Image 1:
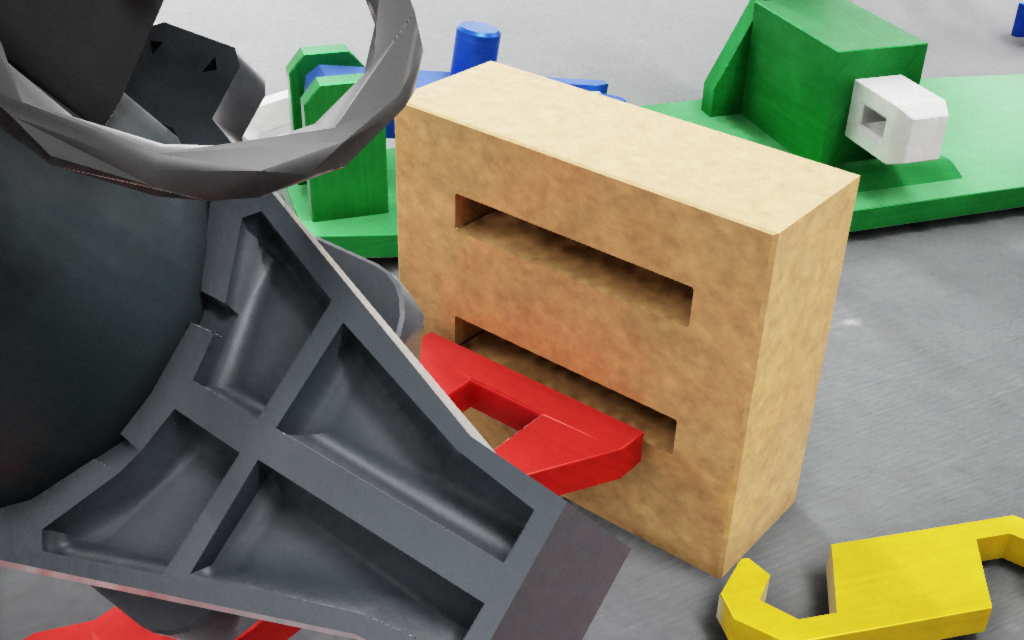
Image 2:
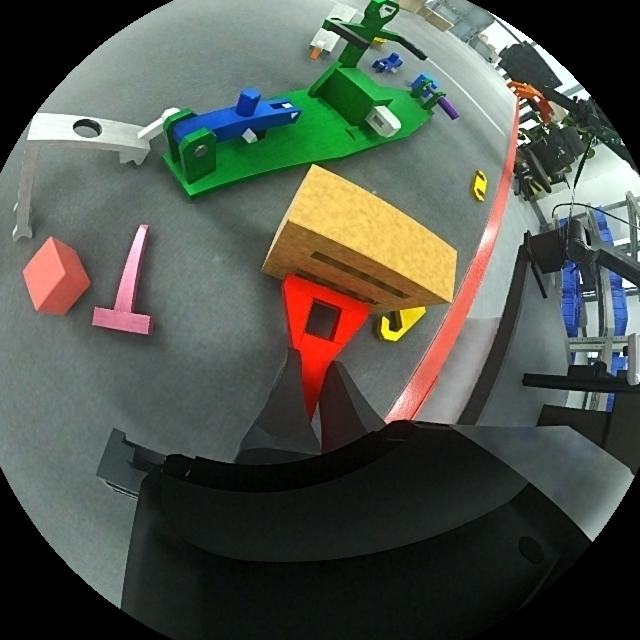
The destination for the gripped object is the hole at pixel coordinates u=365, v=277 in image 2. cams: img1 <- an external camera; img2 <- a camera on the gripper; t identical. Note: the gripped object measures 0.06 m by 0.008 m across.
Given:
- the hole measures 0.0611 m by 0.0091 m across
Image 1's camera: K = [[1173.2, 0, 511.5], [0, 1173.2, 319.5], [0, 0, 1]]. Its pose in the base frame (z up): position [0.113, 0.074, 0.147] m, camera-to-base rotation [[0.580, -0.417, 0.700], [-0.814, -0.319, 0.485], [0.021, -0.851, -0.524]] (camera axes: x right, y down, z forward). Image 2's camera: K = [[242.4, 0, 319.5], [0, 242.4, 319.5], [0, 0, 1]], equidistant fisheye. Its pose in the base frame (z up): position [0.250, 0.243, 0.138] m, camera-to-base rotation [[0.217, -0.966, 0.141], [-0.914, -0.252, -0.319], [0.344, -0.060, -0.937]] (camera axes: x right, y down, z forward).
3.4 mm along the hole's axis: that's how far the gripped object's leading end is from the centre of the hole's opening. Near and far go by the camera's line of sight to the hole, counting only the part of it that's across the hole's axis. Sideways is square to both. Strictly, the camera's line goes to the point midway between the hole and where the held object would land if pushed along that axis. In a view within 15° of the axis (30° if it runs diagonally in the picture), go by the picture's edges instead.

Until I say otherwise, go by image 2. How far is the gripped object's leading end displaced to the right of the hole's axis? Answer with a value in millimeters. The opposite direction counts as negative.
-18
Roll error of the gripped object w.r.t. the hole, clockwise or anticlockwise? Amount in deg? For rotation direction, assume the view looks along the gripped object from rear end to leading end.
anticlockwise, 1 deg
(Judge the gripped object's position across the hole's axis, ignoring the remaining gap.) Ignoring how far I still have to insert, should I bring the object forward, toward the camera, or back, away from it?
I should bring it forward.
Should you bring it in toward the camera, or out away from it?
In toward the camera
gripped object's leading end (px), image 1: (530, 392)
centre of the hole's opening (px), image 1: (565, 256)
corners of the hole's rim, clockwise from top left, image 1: (455, 193), (693, 287), (688, 328), (455, 229)
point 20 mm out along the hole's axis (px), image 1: (503, 293)
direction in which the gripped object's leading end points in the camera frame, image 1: [0.63, -0.39, 0.67]
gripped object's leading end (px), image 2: (329, 290)
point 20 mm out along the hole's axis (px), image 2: (356, 313)
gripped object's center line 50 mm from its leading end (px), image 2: (307, 366)
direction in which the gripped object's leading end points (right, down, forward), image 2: [0.27, -0.95, 0.16]
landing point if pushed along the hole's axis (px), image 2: (331, 286)
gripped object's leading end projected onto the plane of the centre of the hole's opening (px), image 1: (540, 386)
